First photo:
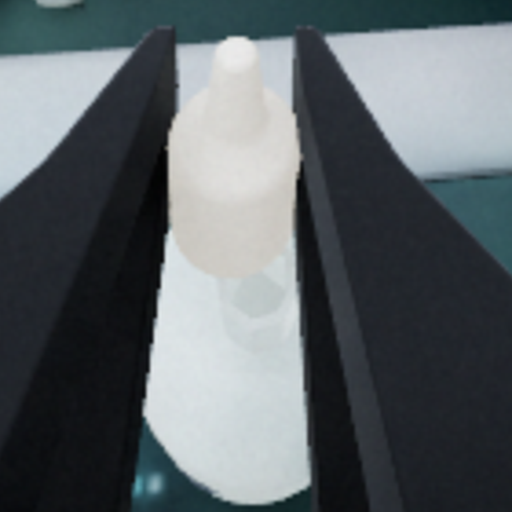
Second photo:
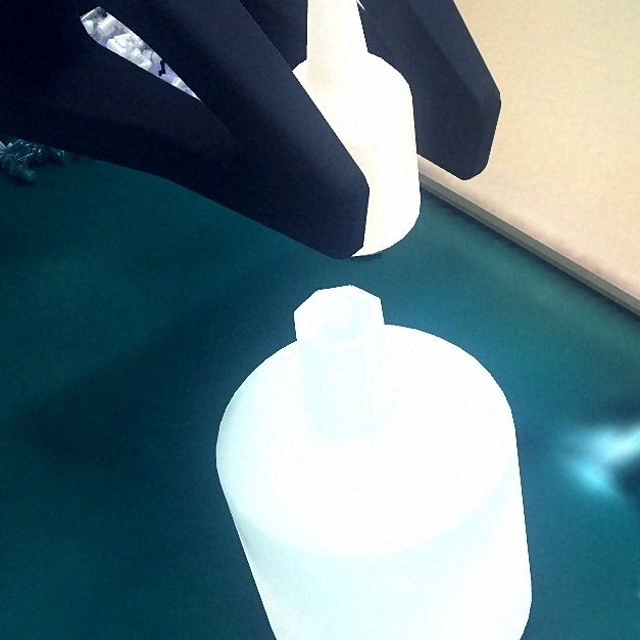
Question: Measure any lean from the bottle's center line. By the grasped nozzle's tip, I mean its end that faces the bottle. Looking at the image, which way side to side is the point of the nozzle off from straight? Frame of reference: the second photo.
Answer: Left

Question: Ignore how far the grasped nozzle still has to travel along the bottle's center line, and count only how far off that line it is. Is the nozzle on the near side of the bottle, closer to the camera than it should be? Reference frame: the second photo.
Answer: Yes

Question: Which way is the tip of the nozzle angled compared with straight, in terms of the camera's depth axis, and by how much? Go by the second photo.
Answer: Away from the camera, 8°

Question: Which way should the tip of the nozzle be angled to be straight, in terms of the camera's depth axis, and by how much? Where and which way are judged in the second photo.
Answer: Toward the camera, 8°

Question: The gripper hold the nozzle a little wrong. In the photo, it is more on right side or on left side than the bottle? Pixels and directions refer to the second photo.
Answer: Right side

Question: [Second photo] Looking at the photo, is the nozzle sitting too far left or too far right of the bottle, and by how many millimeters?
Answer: Too far right, 4.3 mm
